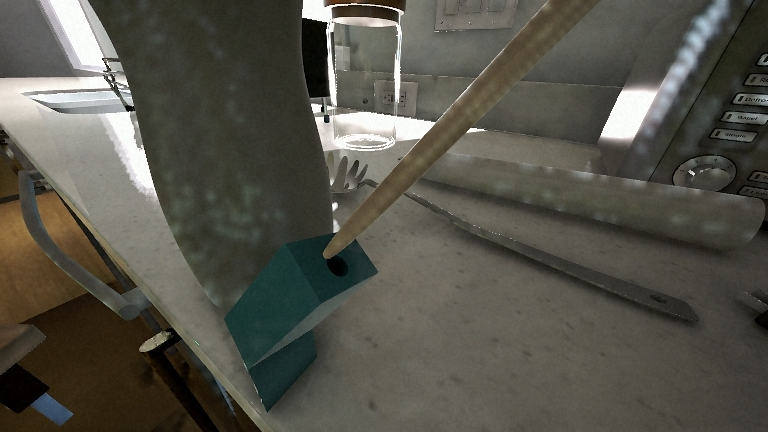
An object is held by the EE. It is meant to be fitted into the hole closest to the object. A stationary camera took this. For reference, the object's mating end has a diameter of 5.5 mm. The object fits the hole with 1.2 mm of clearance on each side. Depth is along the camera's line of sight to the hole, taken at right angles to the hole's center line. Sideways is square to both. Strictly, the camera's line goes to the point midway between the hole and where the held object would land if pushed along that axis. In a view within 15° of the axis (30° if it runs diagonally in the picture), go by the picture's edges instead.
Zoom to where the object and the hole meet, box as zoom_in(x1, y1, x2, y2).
zoom_in(220, 170, 400, 350)
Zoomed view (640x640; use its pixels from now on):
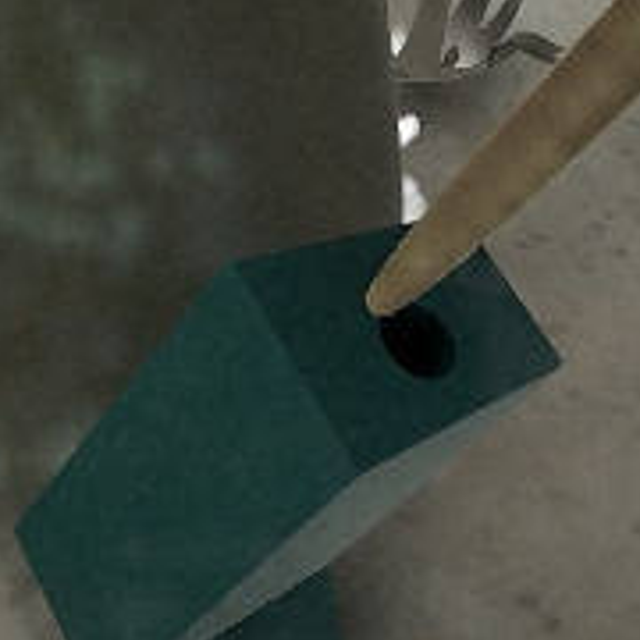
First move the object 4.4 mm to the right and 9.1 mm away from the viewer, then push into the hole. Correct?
Yes. It's already straight, so go ahead.
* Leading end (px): (375, 307)
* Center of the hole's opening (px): (418, 339)
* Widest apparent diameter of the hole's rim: 89 px
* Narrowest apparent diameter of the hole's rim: 60 px
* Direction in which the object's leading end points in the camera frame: [-0.65, 0.63, 0.43]
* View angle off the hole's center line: 49°
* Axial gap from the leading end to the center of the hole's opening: 7.2 mm
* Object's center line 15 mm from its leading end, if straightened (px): (492, 186)
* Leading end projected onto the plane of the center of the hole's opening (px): (327, 358)
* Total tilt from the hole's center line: 1°
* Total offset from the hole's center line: 10.1 mm
